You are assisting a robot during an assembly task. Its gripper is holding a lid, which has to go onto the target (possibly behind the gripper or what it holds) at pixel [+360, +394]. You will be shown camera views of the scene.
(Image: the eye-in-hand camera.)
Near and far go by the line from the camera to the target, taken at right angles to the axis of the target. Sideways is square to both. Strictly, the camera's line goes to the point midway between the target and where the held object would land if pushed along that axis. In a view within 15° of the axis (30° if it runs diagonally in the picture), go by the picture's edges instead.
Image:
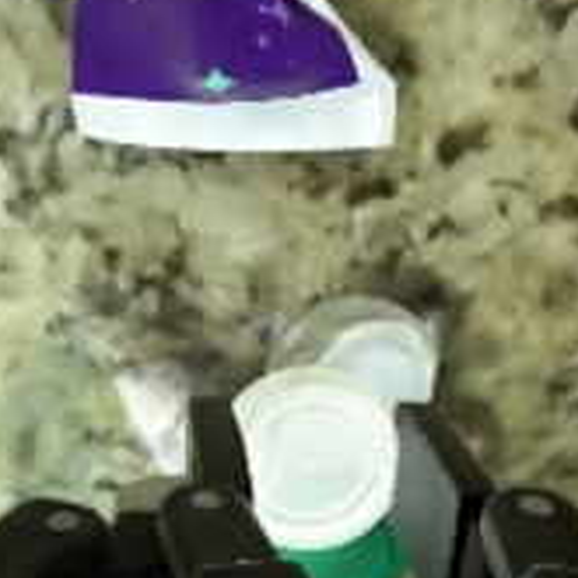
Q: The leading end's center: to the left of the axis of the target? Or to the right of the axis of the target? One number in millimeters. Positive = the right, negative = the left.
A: -12.9
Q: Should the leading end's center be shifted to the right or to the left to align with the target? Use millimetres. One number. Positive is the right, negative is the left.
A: 12.9
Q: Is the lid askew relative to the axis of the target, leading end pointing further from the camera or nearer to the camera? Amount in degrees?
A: 12° further
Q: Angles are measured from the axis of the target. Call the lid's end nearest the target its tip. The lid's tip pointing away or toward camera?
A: away
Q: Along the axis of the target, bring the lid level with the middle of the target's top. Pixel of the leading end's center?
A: (293, 418)
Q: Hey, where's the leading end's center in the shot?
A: (304, 451)
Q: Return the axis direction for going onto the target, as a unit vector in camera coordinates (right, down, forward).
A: [-0.06, -0.54, 0.84]
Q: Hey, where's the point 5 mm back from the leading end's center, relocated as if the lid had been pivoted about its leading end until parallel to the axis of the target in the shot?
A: (310, 468)
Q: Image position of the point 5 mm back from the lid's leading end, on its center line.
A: (309, 463)
